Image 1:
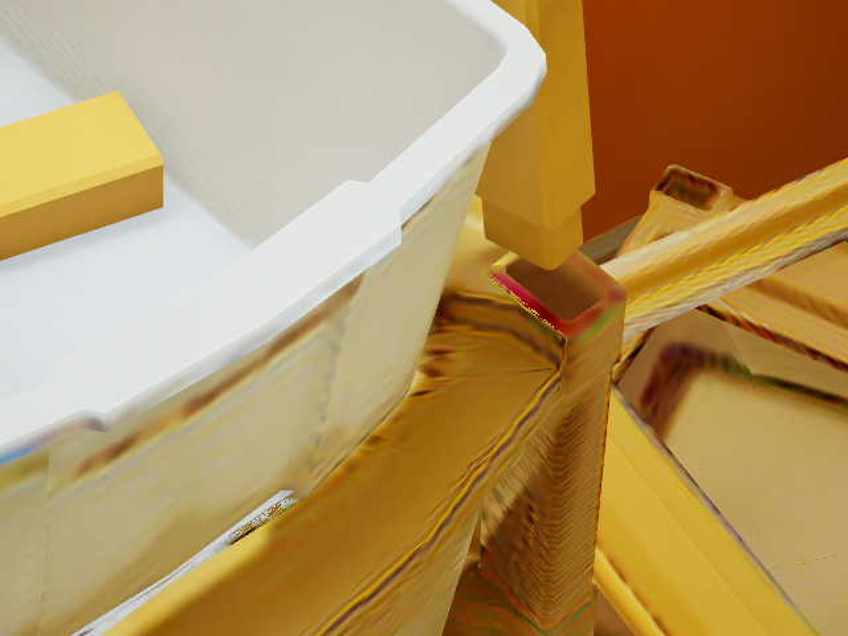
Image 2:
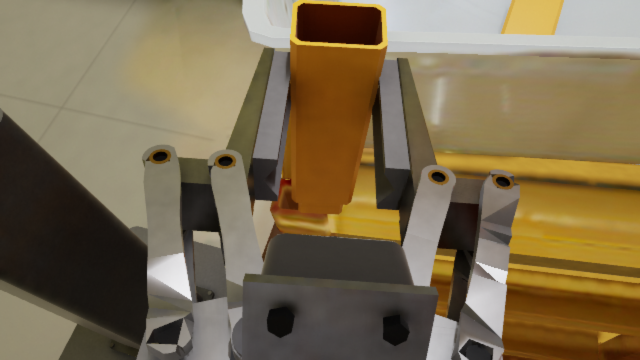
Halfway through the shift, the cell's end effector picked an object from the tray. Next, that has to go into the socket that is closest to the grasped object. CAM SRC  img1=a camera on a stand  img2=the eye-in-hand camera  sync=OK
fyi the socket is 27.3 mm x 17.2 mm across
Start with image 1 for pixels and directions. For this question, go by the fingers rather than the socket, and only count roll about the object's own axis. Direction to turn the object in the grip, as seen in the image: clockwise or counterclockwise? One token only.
clockwise
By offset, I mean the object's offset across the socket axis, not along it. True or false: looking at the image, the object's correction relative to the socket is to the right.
True
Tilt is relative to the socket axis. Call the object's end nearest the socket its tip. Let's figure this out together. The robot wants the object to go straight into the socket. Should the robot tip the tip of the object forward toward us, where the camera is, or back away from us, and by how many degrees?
Back away from us, 5 degrees.
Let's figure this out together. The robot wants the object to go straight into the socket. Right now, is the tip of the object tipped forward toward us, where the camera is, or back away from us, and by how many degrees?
Forward toward us, 5 degrees.
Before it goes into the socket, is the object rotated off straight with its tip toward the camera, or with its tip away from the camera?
It's rotated with its tip toward the camera.
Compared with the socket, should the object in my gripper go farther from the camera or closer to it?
It should go closer to the camera.
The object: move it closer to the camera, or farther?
Closer
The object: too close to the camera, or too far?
Too far
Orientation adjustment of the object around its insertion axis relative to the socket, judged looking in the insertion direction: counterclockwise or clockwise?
clockwise
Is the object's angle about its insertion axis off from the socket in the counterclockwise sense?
Yes.
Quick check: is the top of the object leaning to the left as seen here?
Yes.
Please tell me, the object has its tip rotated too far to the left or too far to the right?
Too far to the right.
